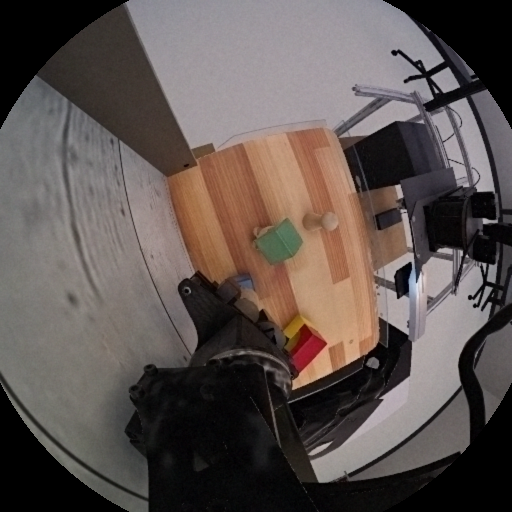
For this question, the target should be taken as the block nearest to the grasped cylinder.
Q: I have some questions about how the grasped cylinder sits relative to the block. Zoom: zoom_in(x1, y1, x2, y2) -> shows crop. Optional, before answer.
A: zoom_in(180, 240, 280, 340)
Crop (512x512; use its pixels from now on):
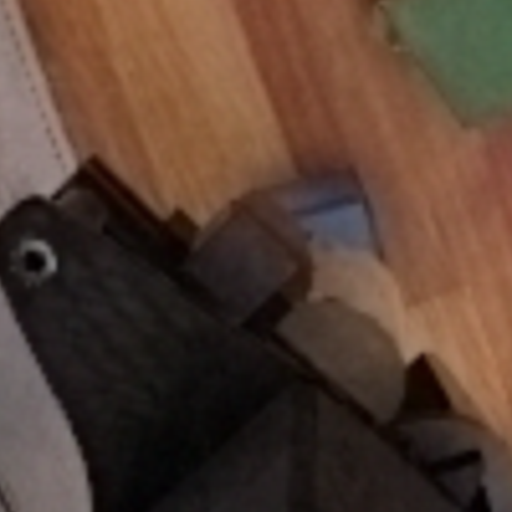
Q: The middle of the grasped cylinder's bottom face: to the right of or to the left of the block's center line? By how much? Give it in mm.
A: Left, 0.7 mm
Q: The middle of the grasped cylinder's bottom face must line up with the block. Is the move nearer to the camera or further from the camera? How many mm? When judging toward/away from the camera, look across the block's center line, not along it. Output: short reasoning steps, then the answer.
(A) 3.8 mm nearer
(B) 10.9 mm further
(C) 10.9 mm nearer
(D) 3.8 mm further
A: Leading end at (324, 311), block at (320, 273)
Gap along the axis ≈ 31.9 mm
Pushed straight on, it lands at (313, 258)
Its miss has a component of 16.4 px nearer to the camera
Scale that way ≈ 4.32 px/mm
Offset = 16.4 / 4.32 = 3.8 mm
So: D
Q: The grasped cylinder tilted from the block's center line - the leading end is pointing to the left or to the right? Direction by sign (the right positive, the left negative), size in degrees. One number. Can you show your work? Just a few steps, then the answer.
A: Leading end at (324, 311)
20 mm back along its center line: (318, 356)
If it were straight, that would be at (334, 354)
The difference has a component of 15.9 px to the left
At about 5.92 px/mm, that's 15.9 / 5.92 = 2.7 mm
Its back end leans asin(2.7 / 20) = 8° that way, so its leading end points to the right
So: 8
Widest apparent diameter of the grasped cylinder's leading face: 156 px
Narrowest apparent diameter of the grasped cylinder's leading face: 142 px
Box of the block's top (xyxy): [238, 193, 399, 350]
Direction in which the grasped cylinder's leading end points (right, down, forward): [0.00, -0.16, 0.99]
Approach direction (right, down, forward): [-0.14, -0.15, 0.98]
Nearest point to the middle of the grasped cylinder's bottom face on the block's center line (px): (332, 329)
